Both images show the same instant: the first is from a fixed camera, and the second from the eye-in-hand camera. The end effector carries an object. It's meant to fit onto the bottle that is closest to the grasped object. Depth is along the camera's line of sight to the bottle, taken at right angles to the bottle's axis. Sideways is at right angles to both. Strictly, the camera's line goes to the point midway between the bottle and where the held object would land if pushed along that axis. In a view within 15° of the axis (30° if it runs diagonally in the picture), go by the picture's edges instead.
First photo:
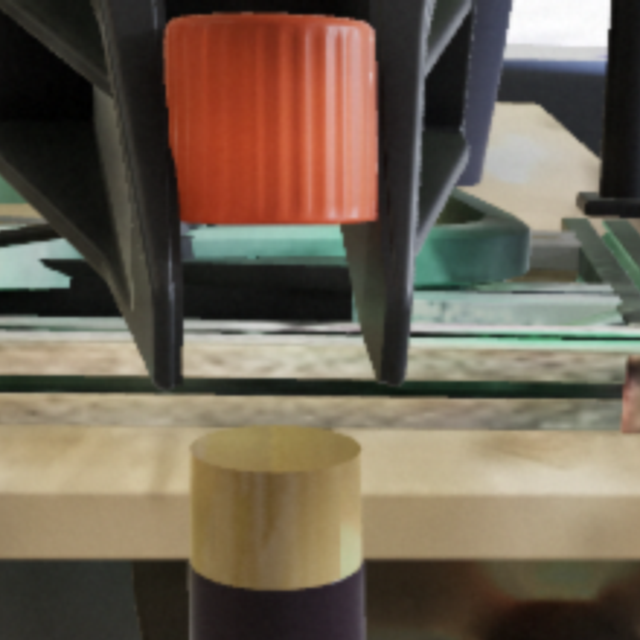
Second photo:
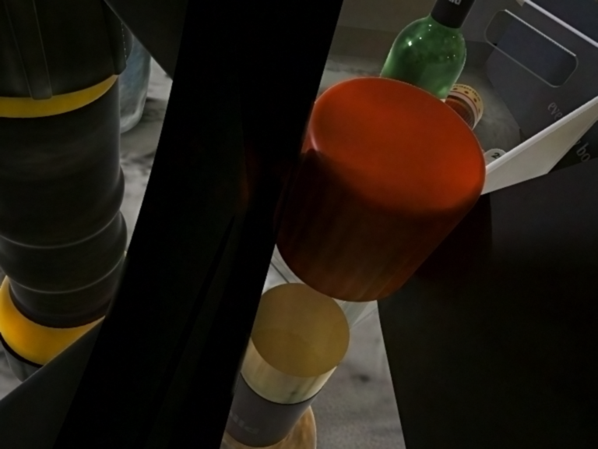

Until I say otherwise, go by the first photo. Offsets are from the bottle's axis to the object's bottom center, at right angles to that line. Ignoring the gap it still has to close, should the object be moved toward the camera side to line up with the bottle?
No
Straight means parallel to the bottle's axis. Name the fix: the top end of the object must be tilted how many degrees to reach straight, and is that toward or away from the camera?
5 degrees toward the camera
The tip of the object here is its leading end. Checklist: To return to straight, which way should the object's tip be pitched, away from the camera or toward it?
The tip should be pitched 5° away from the camera.
